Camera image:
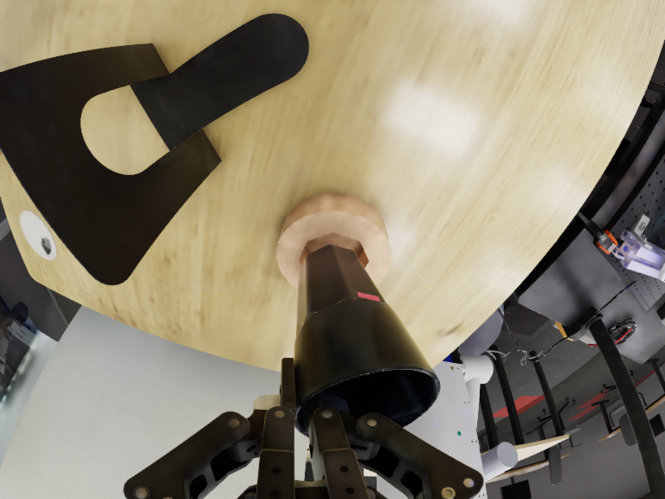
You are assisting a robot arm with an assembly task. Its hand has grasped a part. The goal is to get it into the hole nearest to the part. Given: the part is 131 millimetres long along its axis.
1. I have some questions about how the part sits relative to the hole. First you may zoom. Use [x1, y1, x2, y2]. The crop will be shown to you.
[180, 160, 440, 420]
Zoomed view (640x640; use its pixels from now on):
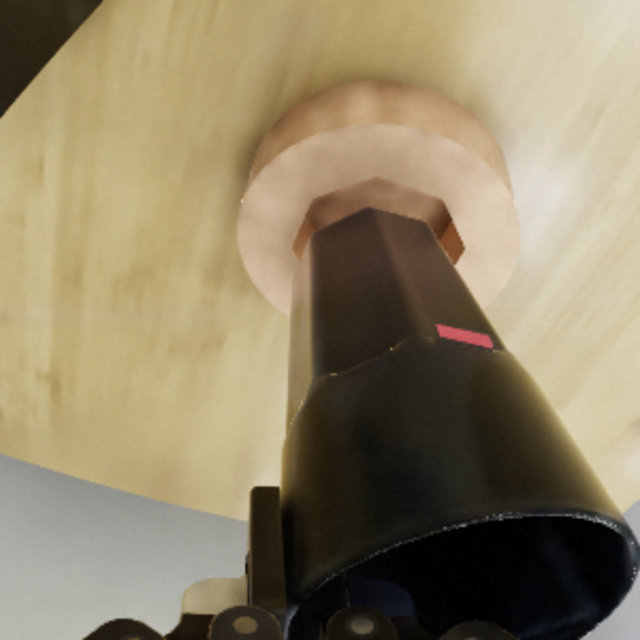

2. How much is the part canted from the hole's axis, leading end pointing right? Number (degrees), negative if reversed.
-10.3

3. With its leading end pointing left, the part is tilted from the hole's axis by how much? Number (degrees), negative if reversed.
10.3

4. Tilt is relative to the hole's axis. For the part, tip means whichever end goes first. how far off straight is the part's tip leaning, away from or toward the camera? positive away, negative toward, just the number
+9.0°

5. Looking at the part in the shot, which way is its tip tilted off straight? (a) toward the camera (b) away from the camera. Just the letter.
b

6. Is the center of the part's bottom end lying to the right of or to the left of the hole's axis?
left

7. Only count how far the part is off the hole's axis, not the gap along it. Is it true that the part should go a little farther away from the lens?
No

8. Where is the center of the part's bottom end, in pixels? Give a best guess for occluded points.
(370, 273)

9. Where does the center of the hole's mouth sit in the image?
(378, 248)

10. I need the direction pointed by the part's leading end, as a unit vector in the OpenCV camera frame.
[-0.16, -0.49, 0.86]

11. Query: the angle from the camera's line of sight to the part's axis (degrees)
35.0°

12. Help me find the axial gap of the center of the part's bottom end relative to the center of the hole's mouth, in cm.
0.78 cm

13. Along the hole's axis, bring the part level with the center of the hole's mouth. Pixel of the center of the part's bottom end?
(370, 258)

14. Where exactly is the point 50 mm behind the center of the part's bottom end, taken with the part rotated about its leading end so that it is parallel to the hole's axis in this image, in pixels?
(364, 390)

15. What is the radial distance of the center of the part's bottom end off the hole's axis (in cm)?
0.53 cm
